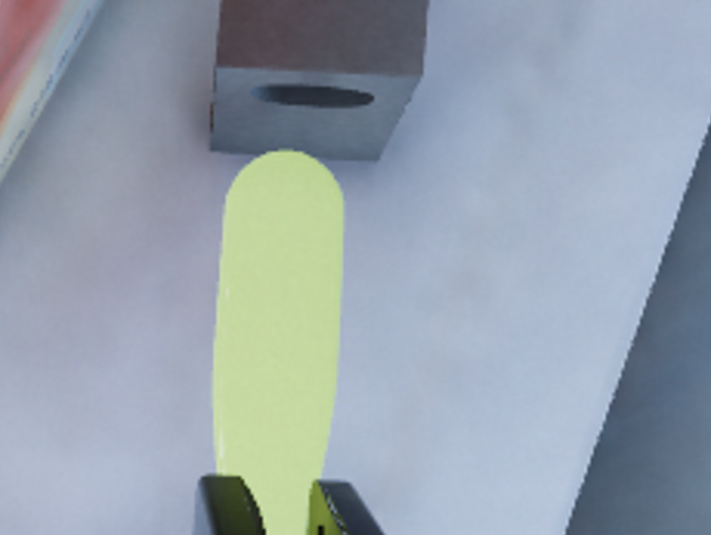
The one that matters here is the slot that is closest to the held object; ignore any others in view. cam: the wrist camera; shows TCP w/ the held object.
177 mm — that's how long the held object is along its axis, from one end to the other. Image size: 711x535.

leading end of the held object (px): (288, 151)
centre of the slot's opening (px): (311, 96)
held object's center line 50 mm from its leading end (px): (267, 418)
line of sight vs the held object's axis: 67 deg
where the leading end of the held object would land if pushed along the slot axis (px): (293, 91)
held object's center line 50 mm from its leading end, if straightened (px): (265, 418)
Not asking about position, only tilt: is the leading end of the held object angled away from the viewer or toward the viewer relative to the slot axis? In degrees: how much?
0 deg
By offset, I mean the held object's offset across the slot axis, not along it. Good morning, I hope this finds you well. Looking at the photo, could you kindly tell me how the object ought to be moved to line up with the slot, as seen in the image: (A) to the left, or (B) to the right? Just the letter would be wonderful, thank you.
B
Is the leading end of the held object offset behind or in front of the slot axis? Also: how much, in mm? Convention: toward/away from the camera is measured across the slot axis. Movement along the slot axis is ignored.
in front, 1.7 mm
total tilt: 0 deg
